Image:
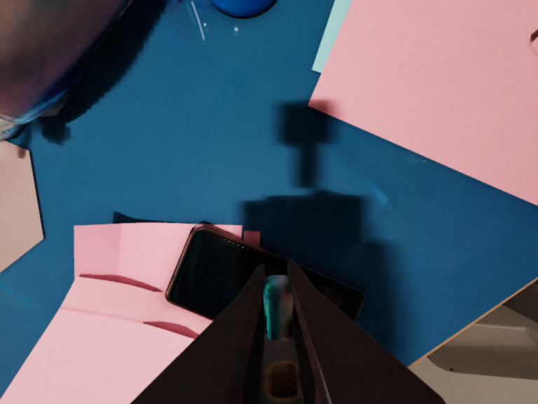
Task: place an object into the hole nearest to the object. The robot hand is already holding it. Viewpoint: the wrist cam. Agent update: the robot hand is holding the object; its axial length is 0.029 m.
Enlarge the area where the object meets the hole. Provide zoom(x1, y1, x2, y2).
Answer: zoom(200, 224, 380, 404)
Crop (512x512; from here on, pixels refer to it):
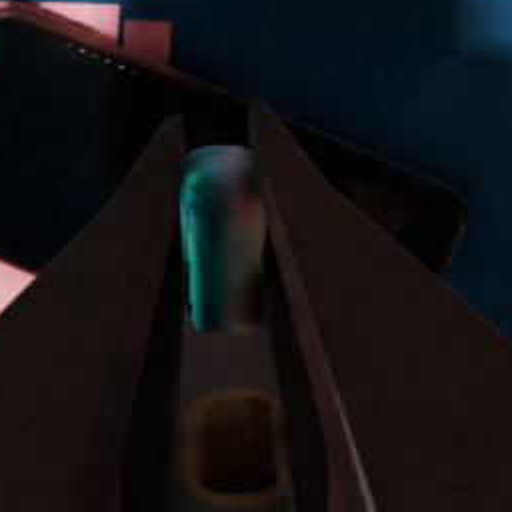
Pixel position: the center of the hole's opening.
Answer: (236, 441)
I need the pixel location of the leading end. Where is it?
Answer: (227, 309)
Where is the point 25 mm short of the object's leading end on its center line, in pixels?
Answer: (222, 177)
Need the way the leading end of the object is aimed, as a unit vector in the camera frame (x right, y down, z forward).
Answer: [0.04, 0.99, 0.10]
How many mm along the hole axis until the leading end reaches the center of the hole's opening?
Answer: 21.7 mm
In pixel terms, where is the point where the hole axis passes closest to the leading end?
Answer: (225, 326)
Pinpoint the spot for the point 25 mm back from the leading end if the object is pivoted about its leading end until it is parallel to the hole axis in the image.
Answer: (214, 176)
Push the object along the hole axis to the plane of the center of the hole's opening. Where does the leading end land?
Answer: (237, 420)
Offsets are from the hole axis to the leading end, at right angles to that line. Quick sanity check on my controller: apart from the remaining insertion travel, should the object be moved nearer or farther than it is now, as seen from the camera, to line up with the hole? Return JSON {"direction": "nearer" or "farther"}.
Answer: {"direction": "nearer"}
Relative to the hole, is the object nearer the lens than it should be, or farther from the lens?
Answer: Farther
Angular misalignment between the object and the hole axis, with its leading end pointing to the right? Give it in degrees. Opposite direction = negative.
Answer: -3
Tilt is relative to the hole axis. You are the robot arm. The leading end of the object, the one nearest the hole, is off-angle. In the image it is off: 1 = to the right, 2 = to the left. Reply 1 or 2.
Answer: 2
